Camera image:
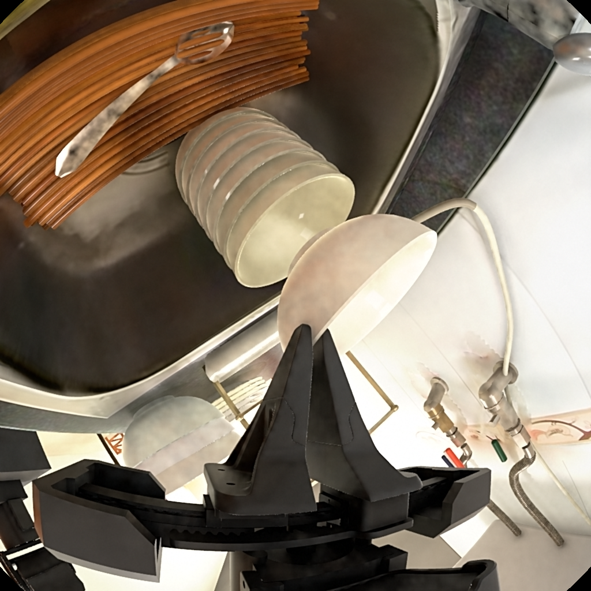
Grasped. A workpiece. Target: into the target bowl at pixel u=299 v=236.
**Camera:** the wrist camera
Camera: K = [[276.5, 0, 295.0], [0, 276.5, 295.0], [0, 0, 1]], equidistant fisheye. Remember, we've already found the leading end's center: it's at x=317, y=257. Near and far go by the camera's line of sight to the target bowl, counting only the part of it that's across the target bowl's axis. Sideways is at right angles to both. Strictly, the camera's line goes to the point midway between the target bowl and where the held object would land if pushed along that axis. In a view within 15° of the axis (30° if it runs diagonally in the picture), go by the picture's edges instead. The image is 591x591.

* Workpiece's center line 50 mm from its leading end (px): x=372, y=311
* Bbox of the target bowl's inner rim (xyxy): [239, 177, 352, 285]
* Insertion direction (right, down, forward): [-0.61, -0.74, 0.28]
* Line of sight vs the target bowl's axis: 64.9°
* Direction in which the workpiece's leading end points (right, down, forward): [-0.63, -0.67, 0.39]
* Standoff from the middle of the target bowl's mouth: 30.7 mm
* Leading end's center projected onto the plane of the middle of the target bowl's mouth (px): x=288, y=227
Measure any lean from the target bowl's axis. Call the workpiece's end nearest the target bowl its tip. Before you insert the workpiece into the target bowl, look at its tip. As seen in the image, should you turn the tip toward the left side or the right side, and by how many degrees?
The right side, 3.8 degrees
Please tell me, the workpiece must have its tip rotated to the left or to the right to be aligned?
To the right.
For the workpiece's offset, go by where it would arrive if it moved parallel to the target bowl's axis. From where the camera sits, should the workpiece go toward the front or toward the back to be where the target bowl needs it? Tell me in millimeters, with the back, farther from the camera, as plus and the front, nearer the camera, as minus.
+23.7 mm
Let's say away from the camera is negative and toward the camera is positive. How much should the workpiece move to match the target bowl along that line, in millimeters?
-23.7 mm
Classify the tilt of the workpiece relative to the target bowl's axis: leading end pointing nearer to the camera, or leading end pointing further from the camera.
Further
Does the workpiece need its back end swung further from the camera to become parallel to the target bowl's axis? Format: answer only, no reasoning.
Yes
